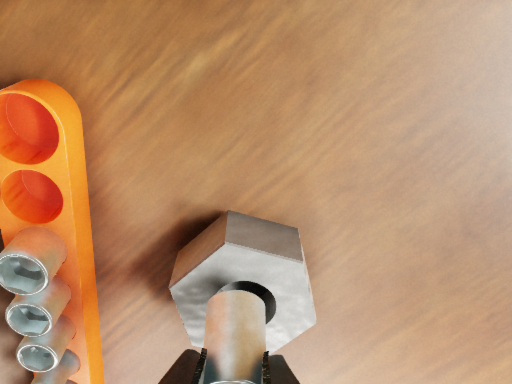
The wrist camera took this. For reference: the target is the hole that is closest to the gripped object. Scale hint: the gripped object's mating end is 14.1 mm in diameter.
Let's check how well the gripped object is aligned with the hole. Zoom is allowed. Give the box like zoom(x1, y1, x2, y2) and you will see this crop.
zoom(120, 180, 310, 370)
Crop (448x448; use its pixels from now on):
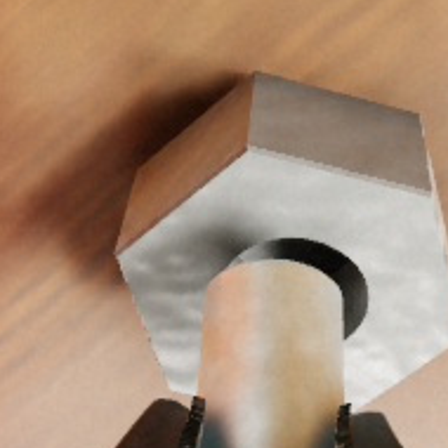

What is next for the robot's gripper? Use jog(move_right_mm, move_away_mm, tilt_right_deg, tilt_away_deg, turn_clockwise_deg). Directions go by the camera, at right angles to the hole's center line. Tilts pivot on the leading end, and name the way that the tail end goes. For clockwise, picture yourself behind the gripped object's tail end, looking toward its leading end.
jog(2.0, 4.6, 0, -18, 0)
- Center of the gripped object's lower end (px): (274, 294)
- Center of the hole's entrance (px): (293, 298)
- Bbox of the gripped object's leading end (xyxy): [205, 256, 342, 329]
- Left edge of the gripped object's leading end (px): (205, 292)
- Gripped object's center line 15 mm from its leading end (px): (266, 439)
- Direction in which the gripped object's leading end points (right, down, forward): [0.01, -0.70, 0.71]
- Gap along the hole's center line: 4.8 mm
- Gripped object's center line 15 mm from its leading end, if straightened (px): (267, 408)
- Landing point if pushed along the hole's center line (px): (275, 263)
